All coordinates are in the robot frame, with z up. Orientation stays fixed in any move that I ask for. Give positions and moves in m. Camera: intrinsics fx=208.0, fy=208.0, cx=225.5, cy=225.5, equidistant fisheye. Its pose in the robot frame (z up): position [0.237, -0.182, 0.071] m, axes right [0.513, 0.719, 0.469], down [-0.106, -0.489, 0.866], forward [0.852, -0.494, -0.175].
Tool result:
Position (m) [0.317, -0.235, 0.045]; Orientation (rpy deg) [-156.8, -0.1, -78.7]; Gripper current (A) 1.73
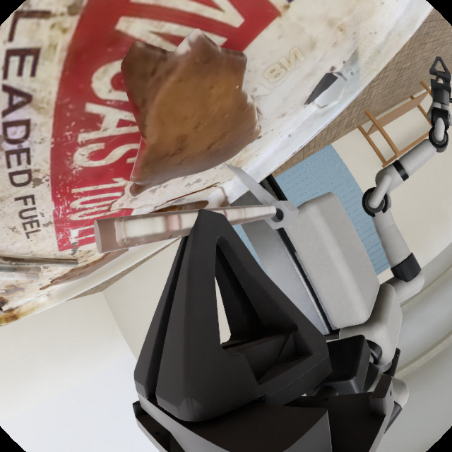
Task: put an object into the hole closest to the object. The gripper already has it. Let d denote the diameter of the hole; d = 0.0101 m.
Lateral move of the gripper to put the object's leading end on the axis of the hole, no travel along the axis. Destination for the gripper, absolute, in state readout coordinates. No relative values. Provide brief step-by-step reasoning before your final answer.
Now at [0.317, -0.235, 0.045]
Move by [0.000, 0.000, 0.004]
x: 0.317 + 0.000 = 0.317
y: -0.235 + 0.000 = -0.235
z: 0.045 + 0.004 = 0.049
Answer: [0.317, -0.235, 0.049]

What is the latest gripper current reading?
1.73 A
